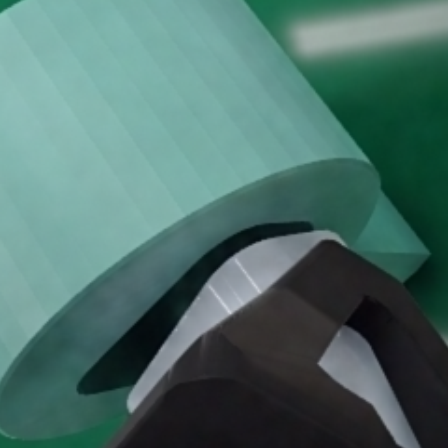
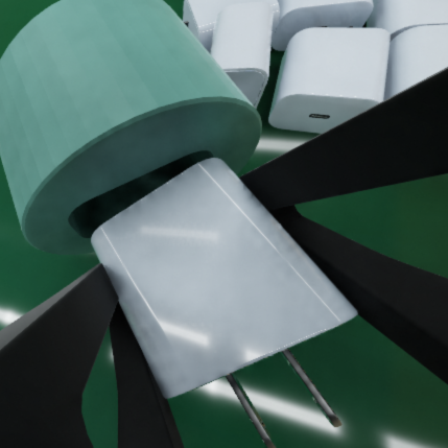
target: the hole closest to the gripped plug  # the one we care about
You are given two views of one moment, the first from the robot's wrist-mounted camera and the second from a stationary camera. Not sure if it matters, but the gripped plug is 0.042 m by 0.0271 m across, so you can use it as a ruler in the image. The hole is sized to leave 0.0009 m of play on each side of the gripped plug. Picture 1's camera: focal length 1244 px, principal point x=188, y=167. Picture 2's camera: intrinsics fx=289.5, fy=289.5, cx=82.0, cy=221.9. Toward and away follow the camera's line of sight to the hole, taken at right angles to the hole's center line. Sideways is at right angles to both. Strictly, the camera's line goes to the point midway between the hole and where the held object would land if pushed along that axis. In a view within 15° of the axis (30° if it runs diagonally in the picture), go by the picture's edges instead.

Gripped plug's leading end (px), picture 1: x=229, y=320
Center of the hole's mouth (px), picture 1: x=195, y=309
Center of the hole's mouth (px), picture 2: x=140, y=200
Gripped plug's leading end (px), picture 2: x=157, y=211
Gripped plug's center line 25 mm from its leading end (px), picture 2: x=206, y=286
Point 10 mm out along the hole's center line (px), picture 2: x=155, y=229
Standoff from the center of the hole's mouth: 4.7 mm
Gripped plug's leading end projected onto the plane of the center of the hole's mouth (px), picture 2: x=150, y=198
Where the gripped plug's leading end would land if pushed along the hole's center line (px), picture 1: x=213, y=297
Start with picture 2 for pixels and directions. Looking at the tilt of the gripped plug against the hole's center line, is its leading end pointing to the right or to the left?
Left
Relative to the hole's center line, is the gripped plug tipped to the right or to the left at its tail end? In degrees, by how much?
5° right
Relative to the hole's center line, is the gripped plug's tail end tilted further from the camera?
No
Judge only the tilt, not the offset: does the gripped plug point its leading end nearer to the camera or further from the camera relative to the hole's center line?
Further
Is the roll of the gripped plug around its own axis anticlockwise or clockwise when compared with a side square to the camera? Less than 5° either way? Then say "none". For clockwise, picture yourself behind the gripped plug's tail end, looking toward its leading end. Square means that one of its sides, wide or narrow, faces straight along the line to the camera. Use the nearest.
none
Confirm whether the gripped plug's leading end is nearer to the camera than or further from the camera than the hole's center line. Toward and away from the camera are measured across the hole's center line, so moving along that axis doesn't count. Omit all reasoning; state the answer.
Further
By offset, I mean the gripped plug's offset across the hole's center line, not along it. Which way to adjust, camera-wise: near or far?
Near.
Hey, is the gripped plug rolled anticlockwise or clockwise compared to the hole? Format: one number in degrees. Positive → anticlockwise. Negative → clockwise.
11
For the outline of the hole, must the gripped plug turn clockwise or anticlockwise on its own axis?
Clockwise
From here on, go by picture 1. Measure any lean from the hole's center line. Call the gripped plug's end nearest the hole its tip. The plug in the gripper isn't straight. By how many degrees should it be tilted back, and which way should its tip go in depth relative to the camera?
6°, tip toward the camera
